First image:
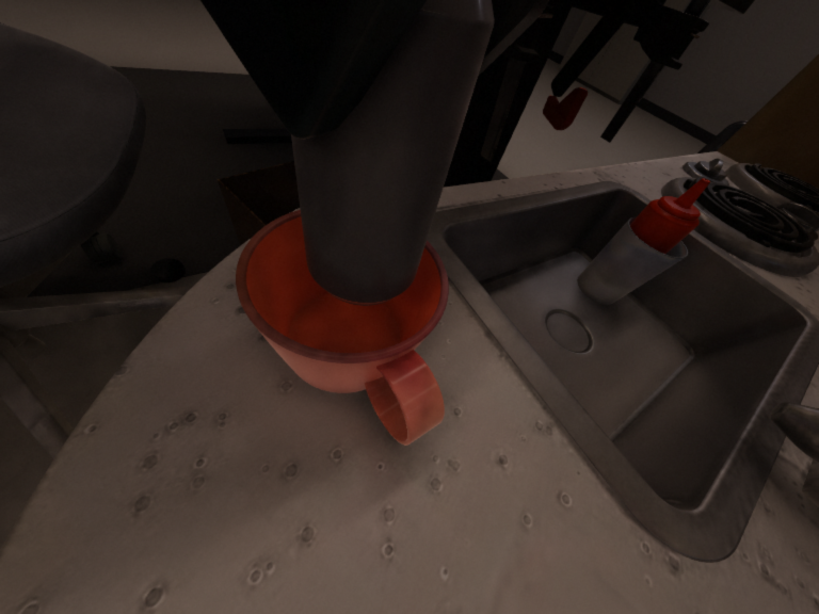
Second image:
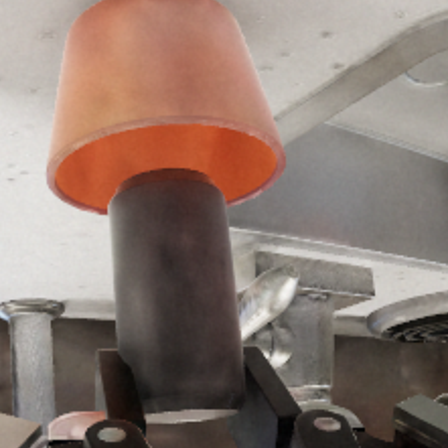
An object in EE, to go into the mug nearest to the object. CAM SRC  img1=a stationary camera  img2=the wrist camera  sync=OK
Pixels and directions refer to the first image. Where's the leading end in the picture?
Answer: [362, 271]

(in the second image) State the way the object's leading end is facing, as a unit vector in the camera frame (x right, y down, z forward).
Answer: [-0.05, -0.97, 0.24]

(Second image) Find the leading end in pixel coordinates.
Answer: [165, 189]

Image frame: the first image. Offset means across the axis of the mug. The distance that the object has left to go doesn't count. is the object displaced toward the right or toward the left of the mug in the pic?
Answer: toward the right

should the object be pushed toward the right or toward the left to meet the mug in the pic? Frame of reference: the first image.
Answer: toward the left

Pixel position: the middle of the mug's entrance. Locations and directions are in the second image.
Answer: [166, 177]

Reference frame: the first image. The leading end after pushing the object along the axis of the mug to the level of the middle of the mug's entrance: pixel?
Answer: [362, 274]

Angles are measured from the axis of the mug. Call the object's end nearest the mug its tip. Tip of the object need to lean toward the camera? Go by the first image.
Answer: No

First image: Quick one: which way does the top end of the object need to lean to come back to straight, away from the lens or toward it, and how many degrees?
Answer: Toward the lens, 2°

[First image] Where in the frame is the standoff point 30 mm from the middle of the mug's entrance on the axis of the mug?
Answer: [359, 160]

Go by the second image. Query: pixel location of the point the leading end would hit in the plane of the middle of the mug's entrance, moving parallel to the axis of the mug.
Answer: [164, 183]

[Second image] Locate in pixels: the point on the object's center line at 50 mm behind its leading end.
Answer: [184, 395]

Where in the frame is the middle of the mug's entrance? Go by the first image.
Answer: [352, 266]

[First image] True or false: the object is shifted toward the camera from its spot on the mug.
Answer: True

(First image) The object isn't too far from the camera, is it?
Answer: No, it isn't.

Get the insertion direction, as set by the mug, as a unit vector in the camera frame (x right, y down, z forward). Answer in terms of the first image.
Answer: [-0.21, 0.58, 0.79]

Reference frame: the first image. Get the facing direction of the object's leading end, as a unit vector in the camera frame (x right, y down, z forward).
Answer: [-0.20, 0.60, 0.77]

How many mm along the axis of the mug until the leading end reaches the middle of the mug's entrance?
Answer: 1.4 mm

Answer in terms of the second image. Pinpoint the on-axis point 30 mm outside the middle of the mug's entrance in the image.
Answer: [176, 299]

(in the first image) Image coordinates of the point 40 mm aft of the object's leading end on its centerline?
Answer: [379, 96]
